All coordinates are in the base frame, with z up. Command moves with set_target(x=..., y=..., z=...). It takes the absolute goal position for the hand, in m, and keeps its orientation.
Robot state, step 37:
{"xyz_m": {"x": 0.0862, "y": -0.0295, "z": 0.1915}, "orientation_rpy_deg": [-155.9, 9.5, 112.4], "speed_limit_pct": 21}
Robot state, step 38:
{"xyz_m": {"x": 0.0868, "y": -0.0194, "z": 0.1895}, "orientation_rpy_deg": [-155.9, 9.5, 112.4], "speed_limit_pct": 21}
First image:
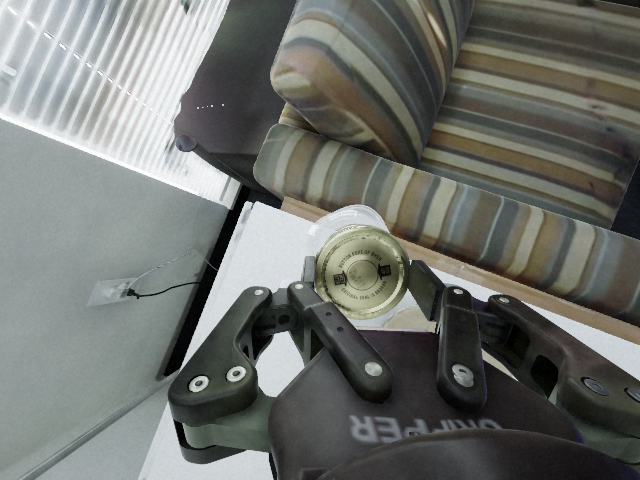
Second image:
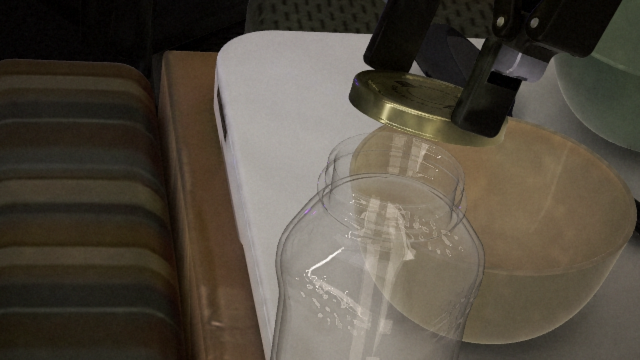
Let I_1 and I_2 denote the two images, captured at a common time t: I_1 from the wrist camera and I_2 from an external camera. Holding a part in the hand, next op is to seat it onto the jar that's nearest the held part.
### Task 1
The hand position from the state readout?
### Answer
{"x": 0.0868, "y": -0.0194, "z": 0.1895}

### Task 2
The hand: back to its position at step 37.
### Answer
set_target(x=0.0862, y=-0.0295, z=0.1915)

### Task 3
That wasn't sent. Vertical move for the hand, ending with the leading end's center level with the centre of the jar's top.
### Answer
set_target(x=0.0868, y=-0.0194, z=0.1740)

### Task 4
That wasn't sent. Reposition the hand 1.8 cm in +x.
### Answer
set_target(x=0.1048, y=-0.0194, z=0.1895)
